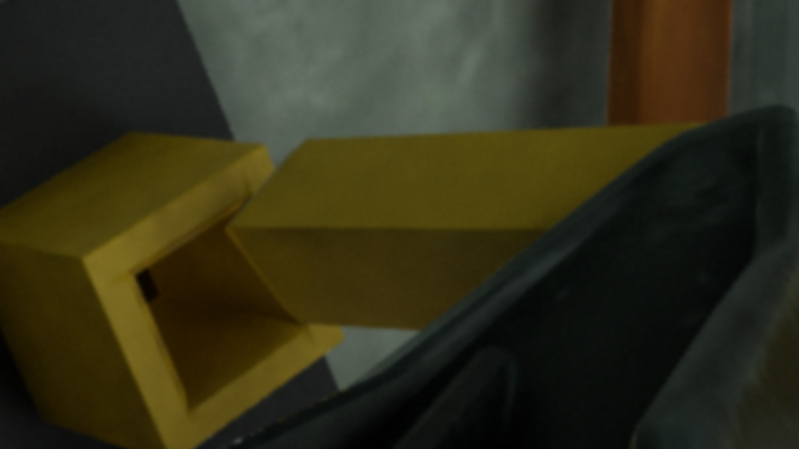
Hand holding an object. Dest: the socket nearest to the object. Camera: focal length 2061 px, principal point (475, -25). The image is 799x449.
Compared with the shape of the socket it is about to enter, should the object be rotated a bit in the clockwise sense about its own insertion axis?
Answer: Yes

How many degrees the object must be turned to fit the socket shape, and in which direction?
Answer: 14° clockwise

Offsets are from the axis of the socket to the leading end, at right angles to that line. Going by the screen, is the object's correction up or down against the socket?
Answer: The correction is down on the screen.

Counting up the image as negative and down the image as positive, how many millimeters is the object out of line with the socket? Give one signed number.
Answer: -8.7 mm

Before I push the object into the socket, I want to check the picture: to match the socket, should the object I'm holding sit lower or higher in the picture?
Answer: lower

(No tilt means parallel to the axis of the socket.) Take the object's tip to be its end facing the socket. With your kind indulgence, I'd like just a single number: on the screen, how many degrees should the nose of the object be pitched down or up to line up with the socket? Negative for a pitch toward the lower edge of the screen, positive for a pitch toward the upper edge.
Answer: +5°

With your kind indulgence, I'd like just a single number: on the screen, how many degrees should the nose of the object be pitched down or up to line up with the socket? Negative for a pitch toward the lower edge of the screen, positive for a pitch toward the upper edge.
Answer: +5°

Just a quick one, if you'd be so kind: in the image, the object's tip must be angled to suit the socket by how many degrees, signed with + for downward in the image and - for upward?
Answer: -5°

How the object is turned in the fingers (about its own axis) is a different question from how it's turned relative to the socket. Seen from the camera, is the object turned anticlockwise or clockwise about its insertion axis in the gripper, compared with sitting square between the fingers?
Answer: Anticlockwise

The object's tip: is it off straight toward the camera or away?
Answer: Toward, by 3°.

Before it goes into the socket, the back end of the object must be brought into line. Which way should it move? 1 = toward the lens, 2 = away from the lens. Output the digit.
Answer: 1
